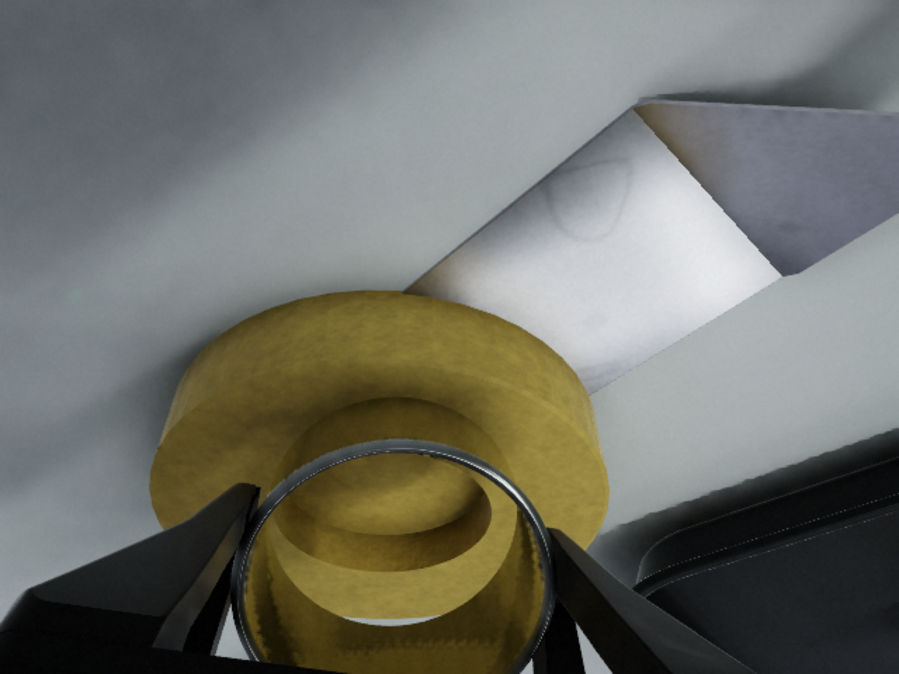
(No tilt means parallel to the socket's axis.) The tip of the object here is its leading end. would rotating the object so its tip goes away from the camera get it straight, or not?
no
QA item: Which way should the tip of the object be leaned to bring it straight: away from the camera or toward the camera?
The tip should be leaned 30° toward the camera.
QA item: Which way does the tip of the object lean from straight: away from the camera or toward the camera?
The tip leans 30° away from the camera.
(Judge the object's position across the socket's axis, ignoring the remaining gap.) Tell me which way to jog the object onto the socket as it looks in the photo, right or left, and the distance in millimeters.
Left, 3 millimeters
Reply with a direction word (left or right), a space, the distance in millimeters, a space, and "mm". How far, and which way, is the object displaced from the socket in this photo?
right 3 mm
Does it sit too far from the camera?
No.
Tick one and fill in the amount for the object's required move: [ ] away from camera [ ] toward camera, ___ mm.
Away from camera, 31 mm
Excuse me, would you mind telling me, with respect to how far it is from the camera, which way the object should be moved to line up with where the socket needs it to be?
Farther from the camera
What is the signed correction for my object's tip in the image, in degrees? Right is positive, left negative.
2°
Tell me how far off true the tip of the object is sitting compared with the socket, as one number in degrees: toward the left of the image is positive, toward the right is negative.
2°
